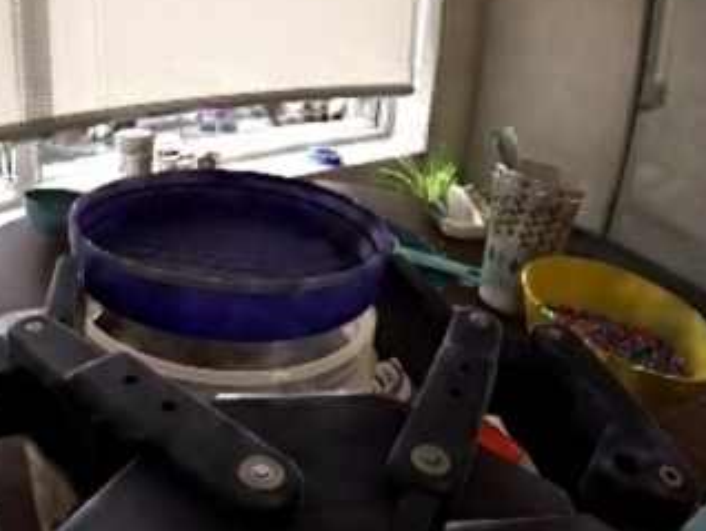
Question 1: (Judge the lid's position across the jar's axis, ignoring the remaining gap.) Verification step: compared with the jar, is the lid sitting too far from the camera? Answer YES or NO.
YES
